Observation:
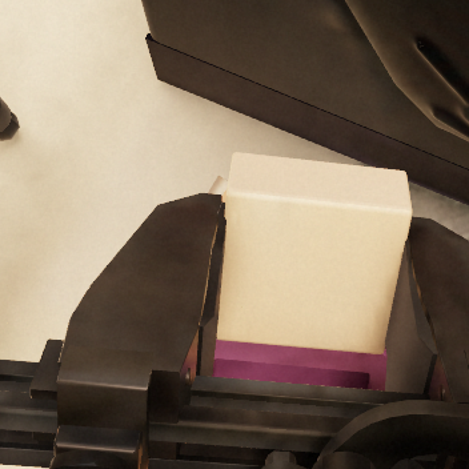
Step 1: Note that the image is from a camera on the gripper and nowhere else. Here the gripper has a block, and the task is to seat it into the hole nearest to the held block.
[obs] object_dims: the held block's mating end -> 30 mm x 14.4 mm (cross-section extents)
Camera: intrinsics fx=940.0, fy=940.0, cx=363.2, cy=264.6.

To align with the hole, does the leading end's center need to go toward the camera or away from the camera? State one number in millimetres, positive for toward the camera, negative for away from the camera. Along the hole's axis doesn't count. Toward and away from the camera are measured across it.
+0.3

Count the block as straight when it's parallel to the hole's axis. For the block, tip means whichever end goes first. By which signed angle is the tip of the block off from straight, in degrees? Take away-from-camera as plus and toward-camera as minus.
+6°

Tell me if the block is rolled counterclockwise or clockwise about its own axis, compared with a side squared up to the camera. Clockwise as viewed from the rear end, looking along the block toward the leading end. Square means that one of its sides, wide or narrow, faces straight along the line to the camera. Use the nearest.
Counterclockwise
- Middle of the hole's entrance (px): (292, 388)
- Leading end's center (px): (300, 325)
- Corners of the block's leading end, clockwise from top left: (221, 294), (379, 309), (383, 357), (214, 342)
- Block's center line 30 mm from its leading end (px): (320, 182)
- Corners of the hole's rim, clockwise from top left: (214, 358), (369, 373), (374, 419), (207, 404)
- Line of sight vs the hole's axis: 54 deg
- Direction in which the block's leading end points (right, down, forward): [-0.15, 0.82, 0.55]

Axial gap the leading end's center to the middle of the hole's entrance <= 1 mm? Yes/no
No
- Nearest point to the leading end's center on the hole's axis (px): (301, 326)
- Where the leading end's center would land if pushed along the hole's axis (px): (291, 387)
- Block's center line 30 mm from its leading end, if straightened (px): (322, 174)
